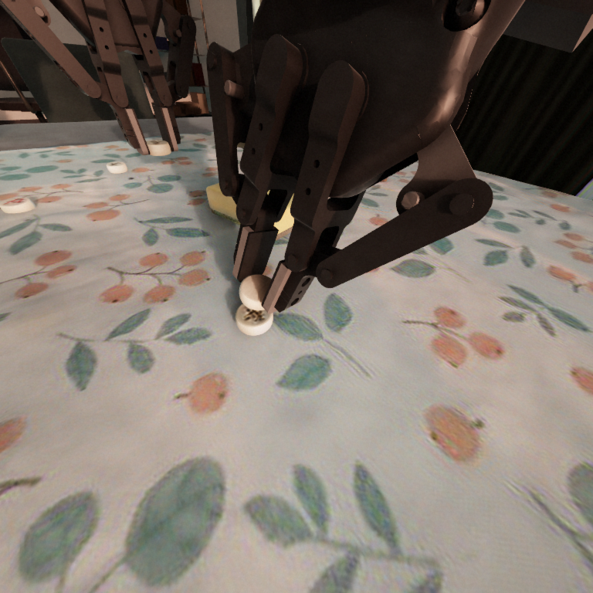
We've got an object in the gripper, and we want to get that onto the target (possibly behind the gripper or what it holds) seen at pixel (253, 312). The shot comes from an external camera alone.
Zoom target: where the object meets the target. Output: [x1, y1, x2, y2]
[220, 240, 320, 340]
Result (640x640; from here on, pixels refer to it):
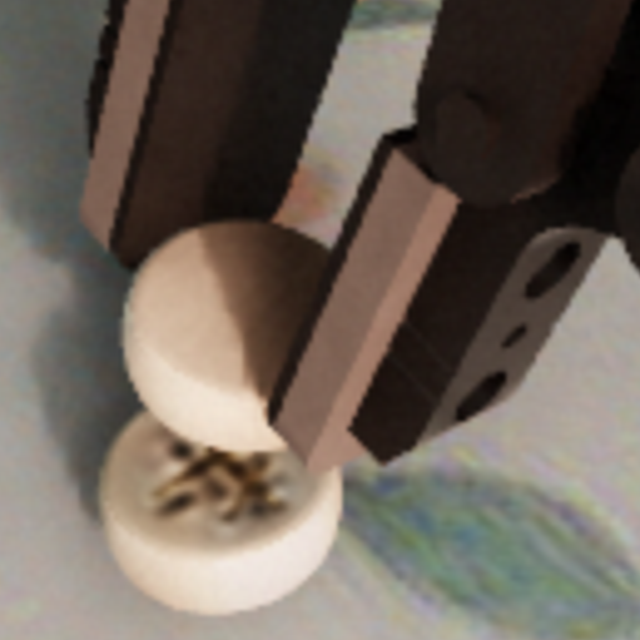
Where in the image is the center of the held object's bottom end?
(243, 362)
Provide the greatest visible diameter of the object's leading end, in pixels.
231
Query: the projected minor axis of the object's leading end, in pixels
179
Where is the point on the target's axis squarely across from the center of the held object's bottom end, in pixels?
(214, 438)
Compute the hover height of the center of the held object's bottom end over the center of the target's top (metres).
0.0040
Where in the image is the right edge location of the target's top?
(334, 448)
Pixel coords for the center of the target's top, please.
(217, 463)
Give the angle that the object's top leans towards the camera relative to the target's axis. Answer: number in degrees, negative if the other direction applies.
6.9
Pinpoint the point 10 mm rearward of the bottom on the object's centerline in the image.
(252, 301)
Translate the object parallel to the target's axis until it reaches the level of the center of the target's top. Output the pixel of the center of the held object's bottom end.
(246, 388)
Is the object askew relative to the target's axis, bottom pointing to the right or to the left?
Left
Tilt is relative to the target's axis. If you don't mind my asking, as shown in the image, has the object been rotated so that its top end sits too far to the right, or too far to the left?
Its top end sits 8.8° too far to the right.
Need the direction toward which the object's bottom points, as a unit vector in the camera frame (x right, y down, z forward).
[-0.23, 0.61, 0.76]
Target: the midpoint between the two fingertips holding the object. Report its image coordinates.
(284, 274)
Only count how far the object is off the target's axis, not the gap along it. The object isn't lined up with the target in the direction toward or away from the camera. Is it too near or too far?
Too far
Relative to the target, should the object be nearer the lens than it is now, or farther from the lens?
Nearer
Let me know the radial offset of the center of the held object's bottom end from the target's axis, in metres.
0.0106
